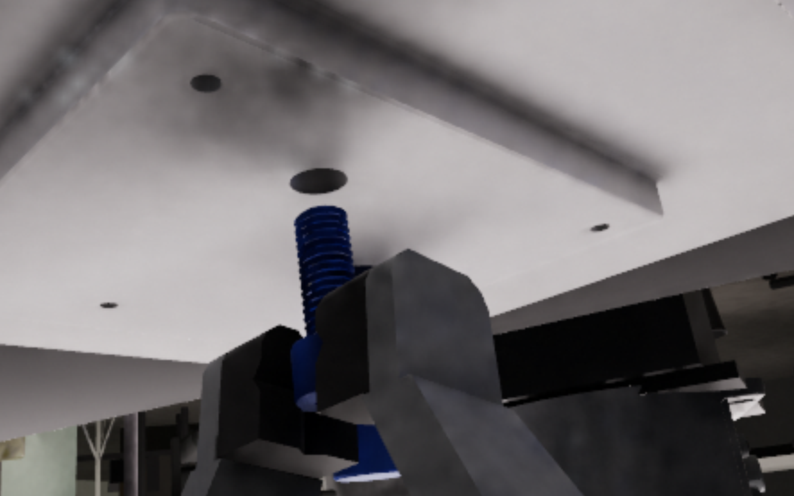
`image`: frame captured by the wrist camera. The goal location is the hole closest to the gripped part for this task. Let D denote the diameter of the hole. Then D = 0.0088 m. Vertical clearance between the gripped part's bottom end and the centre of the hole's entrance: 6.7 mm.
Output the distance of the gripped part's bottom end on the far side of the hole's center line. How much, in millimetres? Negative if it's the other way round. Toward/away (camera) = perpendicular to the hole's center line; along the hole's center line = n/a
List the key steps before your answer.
Leading end at (320, 217), hole at (318, 182)
Gap along the axis ≈ 6.7 mm
Pushed straight in, it lands at (316, 177)
Its miss has a component of 5.1 px toward the camera
Scale that way ≈ 2.85 px/mm
Offset = 5.1 / 2.85 = 1.8 mm
Answer: -1.8
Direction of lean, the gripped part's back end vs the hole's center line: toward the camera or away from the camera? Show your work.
If it were straight, the gripped part would be seen about 67° from end-on
It's seen about 61° from end-on
Its back end leans 67 - 61 = 6° toward the camera, so its leading end points away from the camera
Answer: Toward
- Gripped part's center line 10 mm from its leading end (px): (327, 277)
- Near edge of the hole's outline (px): (317, 169)
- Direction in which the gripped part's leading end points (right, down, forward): [-0.12, -0.89, 0.44]
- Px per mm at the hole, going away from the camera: 2.8
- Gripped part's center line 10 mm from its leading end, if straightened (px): (326, 280)
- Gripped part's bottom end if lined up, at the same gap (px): (322, 222)
